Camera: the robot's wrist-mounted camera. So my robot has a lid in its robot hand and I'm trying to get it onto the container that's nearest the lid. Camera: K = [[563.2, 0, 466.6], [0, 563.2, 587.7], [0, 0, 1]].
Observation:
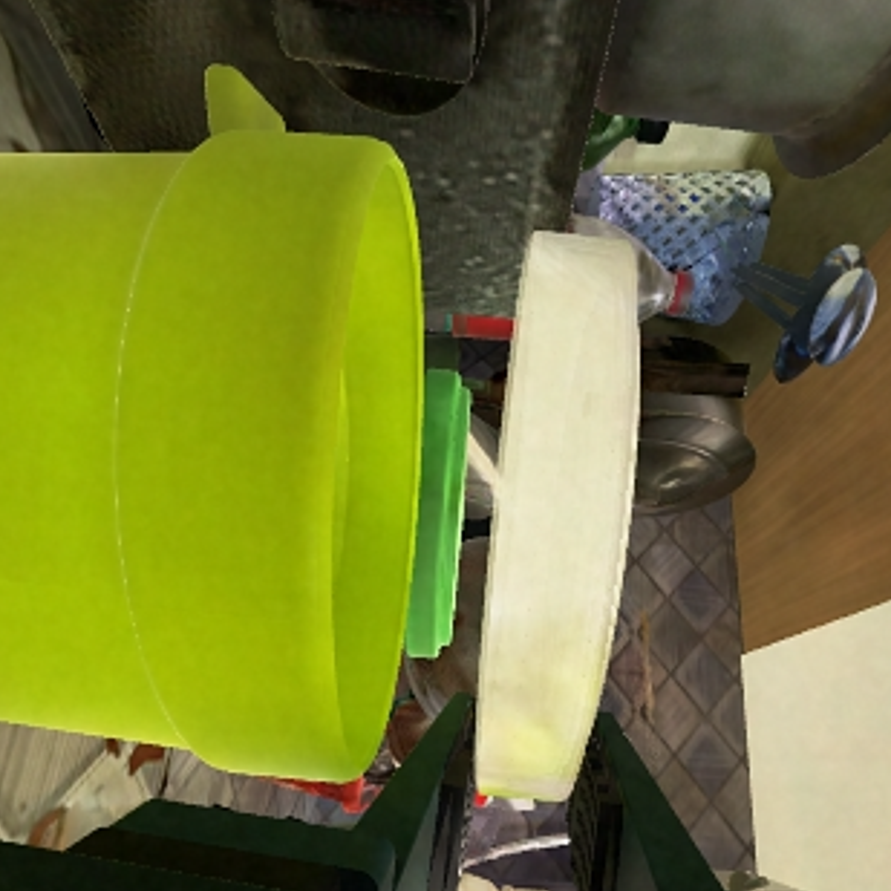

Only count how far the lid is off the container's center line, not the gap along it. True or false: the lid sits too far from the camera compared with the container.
True

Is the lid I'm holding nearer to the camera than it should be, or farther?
It's farther than it should be.

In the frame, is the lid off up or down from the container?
down

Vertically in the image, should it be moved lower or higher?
Higher

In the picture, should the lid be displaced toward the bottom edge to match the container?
No

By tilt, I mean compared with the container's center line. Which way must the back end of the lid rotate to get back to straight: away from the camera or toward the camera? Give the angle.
Away from the camera, 6°

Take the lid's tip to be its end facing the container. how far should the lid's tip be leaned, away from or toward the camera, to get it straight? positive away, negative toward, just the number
-6°
